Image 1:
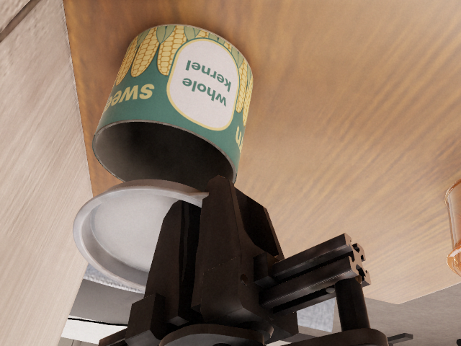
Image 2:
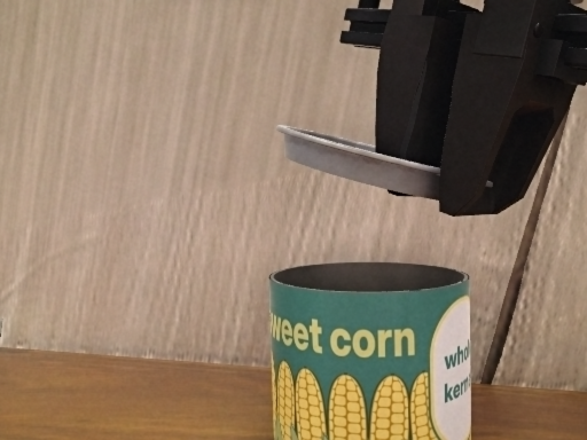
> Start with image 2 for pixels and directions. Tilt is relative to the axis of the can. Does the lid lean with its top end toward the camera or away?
toward

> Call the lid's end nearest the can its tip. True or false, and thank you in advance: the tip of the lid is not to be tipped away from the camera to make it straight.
True

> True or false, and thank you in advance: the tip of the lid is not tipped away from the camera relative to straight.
False

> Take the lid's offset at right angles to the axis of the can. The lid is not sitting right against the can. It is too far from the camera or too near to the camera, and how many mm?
Too near to the camera, by 7.5 mm.

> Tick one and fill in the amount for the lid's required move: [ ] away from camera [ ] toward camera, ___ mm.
Away from camera, 7.5 mm

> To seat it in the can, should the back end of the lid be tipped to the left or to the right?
left

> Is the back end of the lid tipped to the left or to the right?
right

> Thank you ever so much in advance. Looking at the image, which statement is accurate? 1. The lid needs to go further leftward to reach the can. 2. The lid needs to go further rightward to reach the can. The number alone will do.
1
